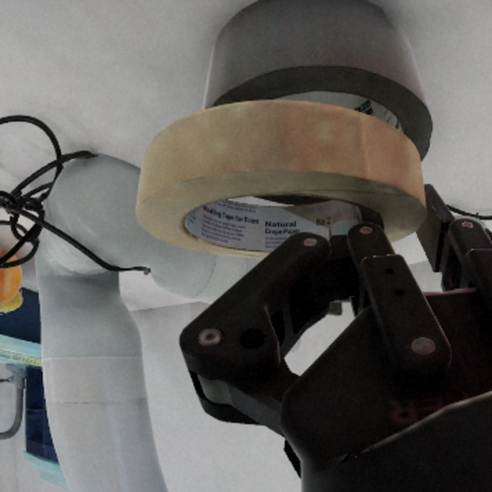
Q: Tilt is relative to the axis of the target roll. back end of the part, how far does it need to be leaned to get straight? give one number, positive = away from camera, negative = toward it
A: -8°

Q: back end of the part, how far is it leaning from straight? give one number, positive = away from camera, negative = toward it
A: +8°

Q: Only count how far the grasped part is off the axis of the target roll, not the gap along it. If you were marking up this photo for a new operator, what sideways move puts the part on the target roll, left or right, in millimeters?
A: Right, 15 mm

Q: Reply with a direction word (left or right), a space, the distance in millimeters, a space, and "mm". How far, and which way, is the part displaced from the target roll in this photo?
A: left 15 mm

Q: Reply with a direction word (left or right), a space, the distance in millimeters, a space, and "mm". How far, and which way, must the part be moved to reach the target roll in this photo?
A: right 15 mm
